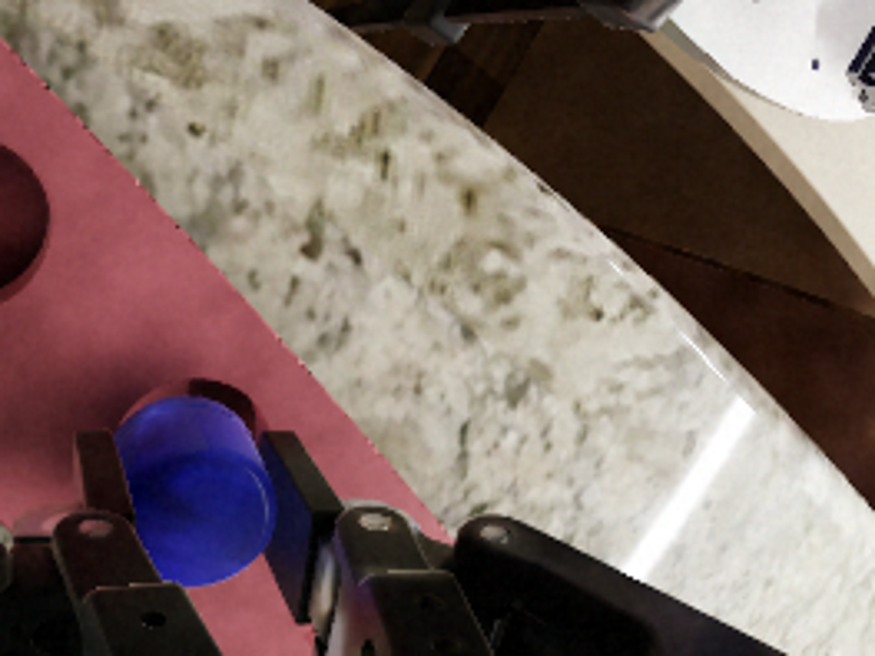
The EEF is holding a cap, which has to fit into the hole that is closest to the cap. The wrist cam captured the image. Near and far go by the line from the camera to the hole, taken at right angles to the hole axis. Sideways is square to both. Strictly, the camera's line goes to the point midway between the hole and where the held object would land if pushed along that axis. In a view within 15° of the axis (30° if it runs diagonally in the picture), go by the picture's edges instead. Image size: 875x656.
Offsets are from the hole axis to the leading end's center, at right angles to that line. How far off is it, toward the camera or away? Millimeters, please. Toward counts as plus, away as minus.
+3 mm

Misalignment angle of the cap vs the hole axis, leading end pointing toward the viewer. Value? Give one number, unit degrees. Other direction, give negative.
+4

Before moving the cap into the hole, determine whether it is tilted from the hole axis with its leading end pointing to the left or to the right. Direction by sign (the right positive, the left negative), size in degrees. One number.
+2

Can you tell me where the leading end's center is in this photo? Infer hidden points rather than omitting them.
(179, 464)

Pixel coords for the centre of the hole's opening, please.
(192, 456)

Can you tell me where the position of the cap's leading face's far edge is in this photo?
(205, 522)

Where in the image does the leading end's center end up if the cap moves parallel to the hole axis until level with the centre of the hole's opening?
(172, 449)

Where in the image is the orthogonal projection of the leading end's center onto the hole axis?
(199, 472)

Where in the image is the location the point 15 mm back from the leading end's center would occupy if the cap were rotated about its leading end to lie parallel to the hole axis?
(193, 497)
